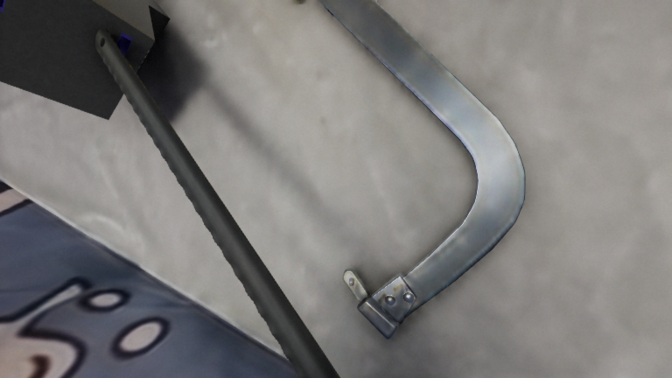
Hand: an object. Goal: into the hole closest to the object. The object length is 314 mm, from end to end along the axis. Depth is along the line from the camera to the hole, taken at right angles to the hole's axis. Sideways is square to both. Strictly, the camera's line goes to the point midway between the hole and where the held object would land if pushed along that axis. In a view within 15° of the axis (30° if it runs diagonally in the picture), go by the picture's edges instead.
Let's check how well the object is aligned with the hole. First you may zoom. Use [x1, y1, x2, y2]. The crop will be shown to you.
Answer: [40, 0, 160, 120]
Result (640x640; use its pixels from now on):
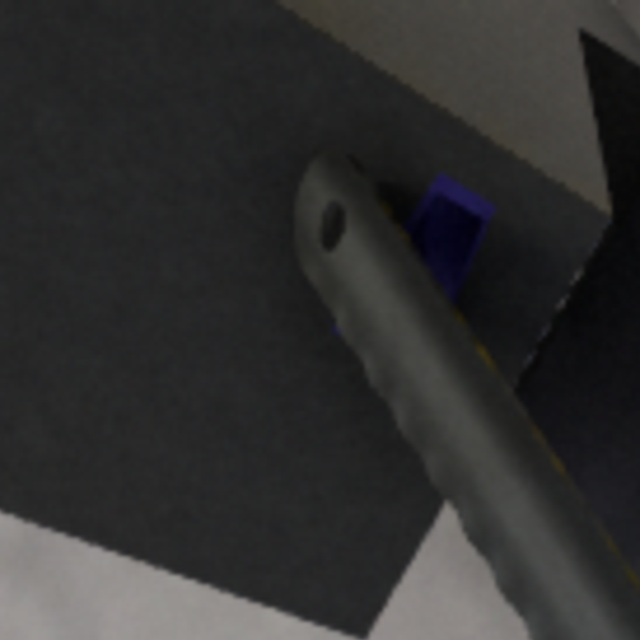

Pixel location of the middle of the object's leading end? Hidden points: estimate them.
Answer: (307, 182)

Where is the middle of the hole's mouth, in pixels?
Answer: (430, 277)

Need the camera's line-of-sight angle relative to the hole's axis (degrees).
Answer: 22°

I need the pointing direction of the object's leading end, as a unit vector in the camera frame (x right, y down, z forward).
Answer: [-0.63, -0.73, 0.28]

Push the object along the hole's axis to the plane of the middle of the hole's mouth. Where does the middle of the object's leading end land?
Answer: (308, 177)

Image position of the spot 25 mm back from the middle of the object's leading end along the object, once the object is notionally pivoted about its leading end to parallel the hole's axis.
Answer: (288, 311)

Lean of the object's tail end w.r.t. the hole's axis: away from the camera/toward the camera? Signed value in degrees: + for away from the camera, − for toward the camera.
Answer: 3

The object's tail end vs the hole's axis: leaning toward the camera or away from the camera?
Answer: Away

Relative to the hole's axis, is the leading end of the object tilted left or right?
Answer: Left

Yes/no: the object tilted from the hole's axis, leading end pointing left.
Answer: Yes

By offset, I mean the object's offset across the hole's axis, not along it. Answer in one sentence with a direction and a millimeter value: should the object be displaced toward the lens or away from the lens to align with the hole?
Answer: It should be displaced 4.8 mm away from the lens.

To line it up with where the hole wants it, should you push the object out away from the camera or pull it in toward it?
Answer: Push out

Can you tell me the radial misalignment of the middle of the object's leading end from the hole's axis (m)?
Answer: 0.0091 m
